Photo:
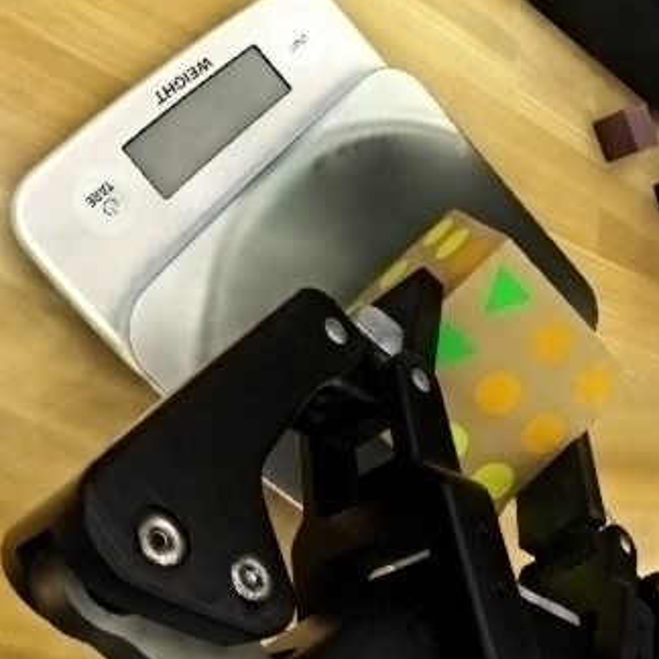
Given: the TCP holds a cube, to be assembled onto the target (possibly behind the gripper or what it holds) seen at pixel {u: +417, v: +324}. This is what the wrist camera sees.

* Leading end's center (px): [447, 325]
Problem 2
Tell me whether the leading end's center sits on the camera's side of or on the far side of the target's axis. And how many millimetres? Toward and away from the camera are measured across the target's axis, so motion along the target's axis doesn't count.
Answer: 0.5 mm to the far side
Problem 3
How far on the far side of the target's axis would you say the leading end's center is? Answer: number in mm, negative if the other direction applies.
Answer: 0.5
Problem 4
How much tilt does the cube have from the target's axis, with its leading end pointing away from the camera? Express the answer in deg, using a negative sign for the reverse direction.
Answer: 24
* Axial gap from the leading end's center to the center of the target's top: 17.0 mm
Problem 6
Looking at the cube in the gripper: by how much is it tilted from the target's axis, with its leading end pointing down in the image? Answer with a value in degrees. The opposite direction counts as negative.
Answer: -19
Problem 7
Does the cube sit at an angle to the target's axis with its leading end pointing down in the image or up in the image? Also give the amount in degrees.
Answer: 19 degrees up
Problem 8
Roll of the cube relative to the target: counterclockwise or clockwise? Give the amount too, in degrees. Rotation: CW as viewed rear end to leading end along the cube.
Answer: 0 degrees
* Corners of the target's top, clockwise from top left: [100, 331], [395, 48], [609, 305], [452, 601]
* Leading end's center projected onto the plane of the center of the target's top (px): [419, 328]
